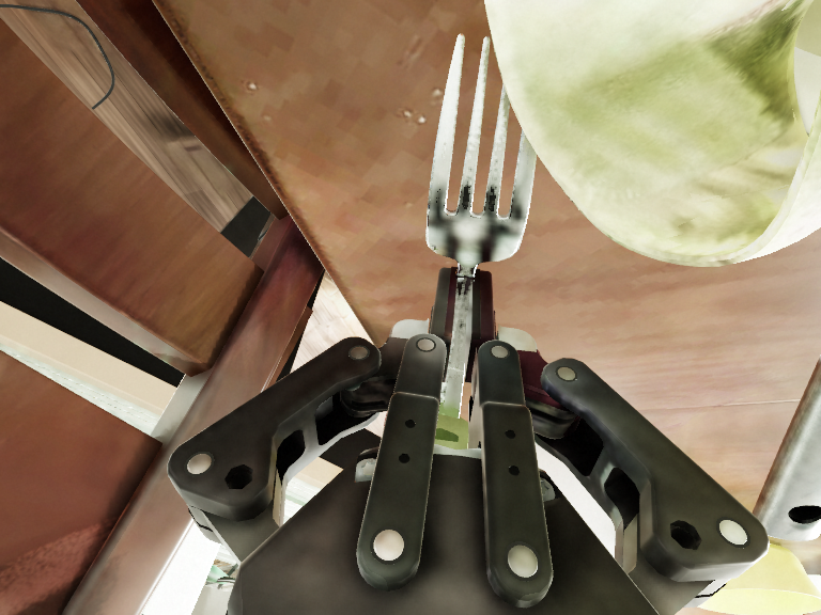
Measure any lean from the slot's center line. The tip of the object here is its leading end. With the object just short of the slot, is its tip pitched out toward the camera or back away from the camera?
Back away from the camera
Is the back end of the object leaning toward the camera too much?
Yes
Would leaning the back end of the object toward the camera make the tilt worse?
Yes
